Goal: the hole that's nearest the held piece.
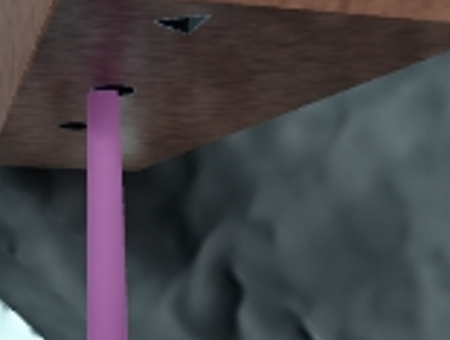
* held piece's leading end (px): x=102, y=92
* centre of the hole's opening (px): x=112, y=90
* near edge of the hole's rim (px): x=113, y=84
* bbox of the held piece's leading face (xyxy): [86, 89, 119, 95]
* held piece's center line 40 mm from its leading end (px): x=107, y=325
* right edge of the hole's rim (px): x=134, y=90
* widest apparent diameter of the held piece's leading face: 32 px
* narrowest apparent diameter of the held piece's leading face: 6 px
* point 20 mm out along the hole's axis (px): x=108, y=208
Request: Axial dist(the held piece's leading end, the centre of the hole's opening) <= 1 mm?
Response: yes
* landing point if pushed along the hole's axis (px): x=103, y=87
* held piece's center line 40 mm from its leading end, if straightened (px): x=95, y=327
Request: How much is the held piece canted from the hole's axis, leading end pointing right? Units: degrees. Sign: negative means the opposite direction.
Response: -3.0
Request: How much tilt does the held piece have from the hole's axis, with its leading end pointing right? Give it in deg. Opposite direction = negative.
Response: -3.0
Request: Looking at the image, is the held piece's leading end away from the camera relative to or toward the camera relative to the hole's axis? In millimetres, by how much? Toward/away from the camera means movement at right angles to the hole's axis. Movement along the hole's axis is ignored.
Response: toward, 2 mm
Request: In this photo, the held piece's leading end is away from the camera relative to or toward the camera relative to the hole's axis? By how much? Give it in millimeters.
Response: toward, 2 mm
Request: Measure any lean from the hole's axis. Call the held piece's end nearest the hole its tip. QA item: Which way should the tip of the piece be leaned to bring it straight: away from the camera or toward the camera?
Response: The tip should be leaned 4.2° away from the camera.
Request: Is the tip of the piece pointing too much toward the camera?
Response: Yes
